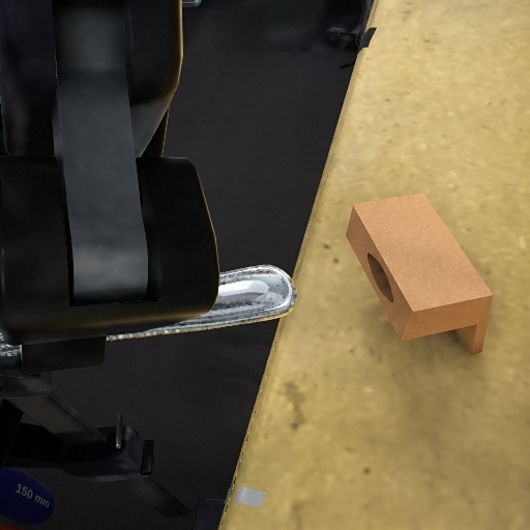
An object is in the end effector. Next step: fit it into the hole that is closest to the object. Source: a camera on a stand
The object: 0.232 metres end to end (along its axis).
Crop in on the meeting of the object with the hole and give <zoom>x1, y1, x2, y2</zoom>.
<zoom>170, 100, 480, 410</zoom>
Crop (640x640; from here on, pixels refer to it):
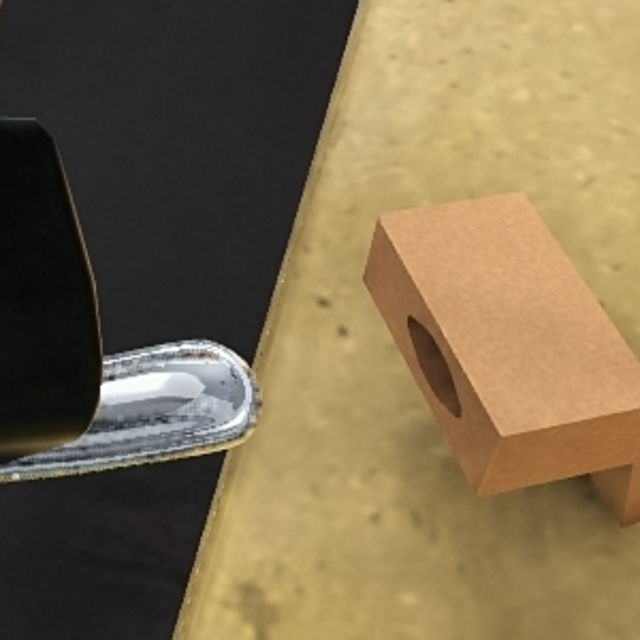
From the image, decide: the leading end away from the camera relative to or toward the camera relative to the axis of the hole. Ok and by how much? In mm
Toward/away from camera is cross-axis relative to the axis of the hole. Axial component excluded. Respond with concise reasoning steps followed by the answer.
Leading end at [258, 383], hole at [433, 365]
Gap along the axis ≈ 31.8 mm
Pushed straight in, it lands at [447, 347]
Its miss has a component of 17.2 px toward the camera
Scale that way ≈ 2.64 px/mm
Offset = 17.2 / 2.64 = 6.5 mm
=> 6.5 mm toward
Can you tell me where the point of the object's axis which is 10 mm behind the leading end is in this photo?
[195, 395]
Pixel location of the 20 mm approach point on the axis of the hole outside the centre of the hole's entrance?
[319, 387]
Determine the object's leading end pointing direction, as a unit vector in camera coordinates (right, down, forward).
[0.95, -0.17, 0.25]
